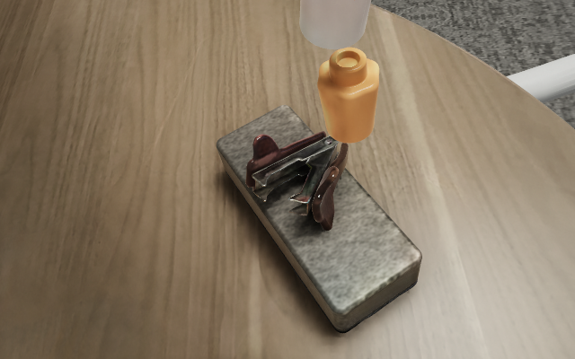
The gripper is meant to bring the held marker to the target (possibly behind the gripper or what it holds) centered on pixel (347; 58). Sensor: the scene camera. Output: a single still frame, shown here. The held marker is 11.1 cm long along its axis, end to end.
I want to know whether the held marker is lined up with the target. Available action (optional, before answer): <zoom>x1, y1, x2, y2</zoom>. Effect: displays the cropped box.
<zoom>250, 0, 370, 120</zoom>
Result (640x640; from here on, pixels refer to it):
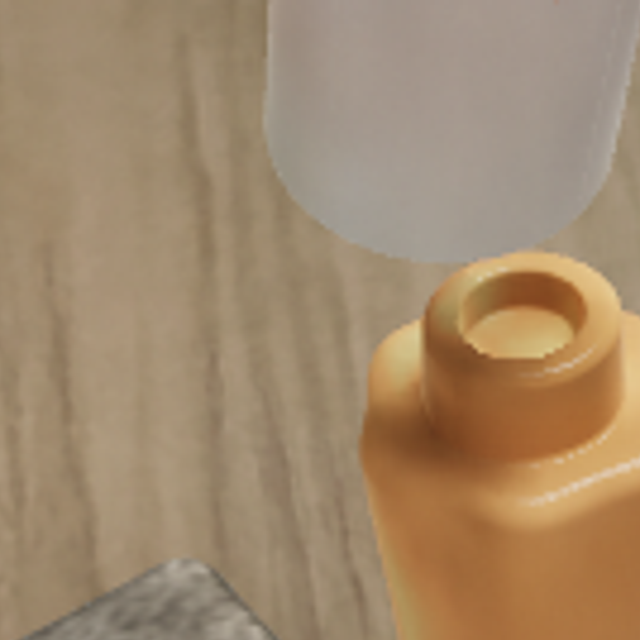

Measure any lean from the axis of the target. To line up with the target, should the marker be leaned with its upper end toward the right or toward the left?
Its upper end should be leaned toward the left.

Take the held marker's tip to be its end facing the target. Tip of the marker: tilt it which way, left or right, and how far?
8° to the right

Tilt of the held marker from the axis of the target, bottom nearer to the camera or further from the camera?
further

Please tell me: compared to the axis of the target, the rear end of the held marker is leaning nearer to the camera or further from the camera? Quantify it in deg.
9° nearer

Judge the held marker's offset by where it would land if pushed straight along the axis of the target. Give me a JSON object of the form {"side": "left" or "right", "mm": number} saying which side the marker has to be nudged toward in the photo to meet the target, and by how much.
{"side": "right", "mm": 3.8}

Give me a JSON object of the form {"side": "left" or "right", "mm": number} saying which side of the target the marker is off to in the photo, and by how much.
{"side": "left", "mm": 3.8}
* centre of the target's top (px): x=520, y=312
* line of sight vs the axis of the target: 48°

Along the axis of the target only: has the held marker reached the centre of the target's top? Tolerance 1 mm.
no
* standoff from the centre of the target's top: 12.5 mm
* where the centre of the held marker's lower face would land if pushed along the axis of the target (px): x=450, y=321
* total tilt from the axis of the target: 12°
